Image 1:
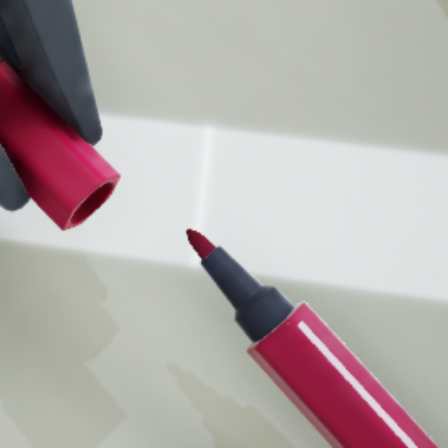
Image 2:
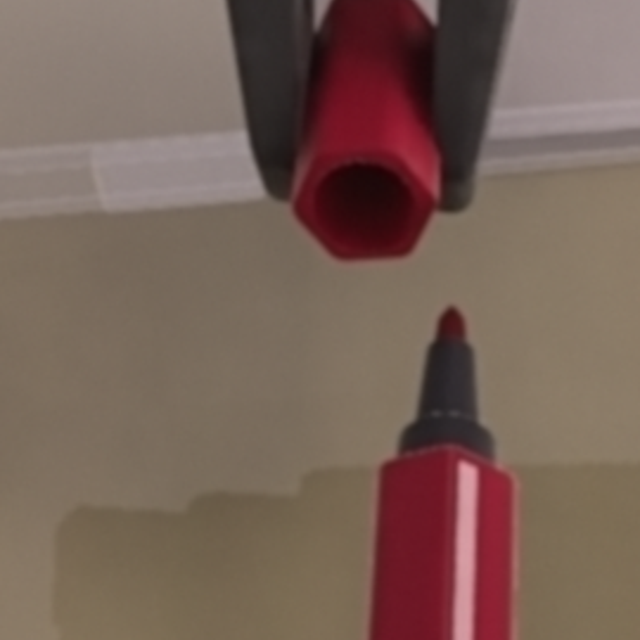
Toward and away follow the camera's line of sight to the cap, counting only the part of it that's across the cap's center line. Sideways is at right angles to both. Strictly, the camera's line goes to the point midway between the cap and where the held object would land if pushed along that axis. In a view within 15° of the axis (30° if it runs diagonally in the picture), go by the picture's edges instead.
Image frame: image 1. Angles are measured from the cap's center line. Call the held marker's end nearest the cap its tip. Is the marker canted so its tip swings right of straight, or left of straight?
Right

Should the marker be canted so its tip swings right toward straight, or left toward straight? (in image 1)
Left

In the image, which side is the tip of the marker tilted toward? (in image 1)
Right

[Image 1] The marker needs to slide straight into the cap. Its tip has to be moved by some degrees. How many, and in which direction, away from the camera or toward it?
11 degrees, away from the camera.

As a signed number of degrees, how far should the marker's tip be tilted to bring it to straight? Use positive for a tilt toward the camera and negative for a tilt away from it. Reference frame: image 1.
-11°

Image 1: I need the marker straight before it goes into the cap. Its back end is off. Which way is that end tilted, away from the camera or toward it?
Away from the camera.

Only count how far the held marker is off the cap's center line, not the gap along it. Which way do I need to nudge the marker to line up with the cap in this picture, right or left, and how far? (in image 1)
Left, 7 mm

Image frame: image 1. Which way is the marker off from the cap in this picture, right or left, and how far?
Right, 7 mm
